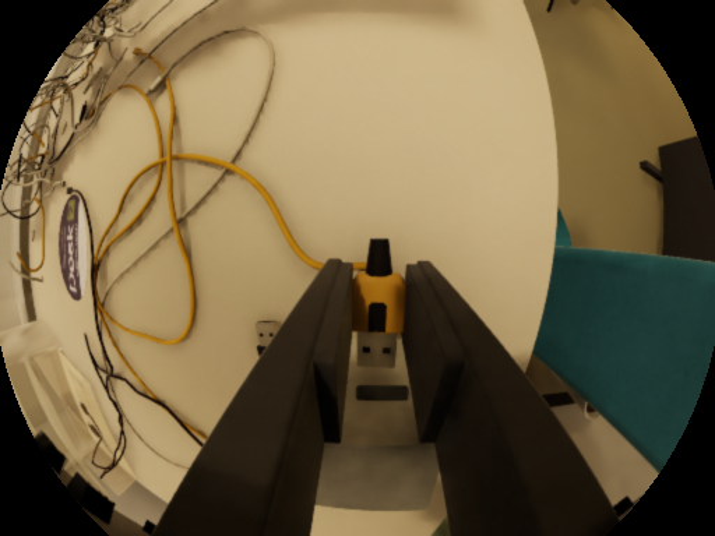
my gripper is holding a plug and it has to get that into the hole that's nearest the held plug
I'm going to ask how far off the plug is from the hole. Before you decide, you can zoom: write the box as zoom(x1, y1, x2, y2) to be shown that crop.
zoom(240, 210, 520, 490)
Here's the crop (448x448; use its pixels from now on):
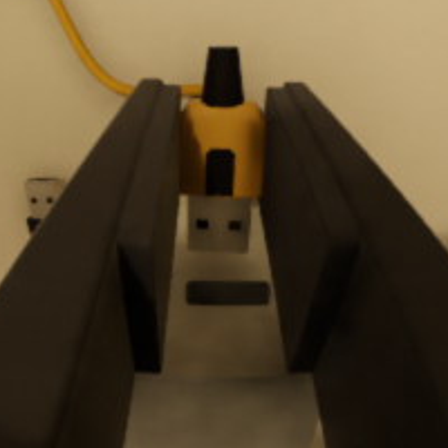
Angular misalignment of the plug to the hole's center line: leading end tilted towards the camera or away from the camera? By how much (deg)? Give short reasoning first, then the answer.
If it were straight, the plug would be seen about 62° from end-on
It's seen about 59° from end-on
Its back end leans 62 - 59 = 3° towards the camera, so its leading end points away from the camera
=> 3 degrees away
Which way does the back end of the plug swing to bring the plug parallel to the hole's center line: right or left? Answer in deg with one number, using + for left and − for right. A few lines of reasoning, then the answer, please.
Leading end at [218, 246]
30 mm back along its center line: [222, 98]
If it were straight, that would be at [217, 96]
The difference has a component of 5.0 px right
At about 5.63 px/mm, that's 5.0 / 5.63 = 0.9 mm
Its back end leans asin(0.9 / 30) = 2° that way, so its leading end points left
=> 2
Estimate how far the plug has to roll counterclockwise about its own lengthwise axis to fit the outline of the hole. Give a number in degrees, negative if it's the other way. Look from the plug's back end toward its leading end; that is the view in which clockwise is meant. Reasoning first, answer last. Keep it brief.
Across its leading end, its midline runs from [188, 244] to [248, 247]
Matched to the hole, that would run from [188, 245] to [248, 247]
So it's rolled about 2° clockwise
=> 2
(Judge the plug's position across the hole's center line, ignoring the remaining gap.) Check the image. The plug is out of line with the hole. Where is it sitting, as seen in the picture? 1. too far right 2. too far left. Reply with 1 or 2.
2
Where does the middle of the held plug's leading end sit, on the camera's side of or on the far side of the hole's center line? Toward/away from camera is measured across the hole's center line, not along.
Far side
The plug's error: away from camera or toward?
Away from the camera.
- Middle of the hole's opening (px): [227, 293]
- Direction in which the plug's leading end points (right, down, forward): [0.00, 0.99, 0.17]
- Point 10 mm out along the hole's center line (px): [228, 251]
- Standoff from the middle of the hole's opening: 9.4 mm
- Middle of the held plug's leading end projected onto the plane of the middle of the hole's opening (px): [218, 285]
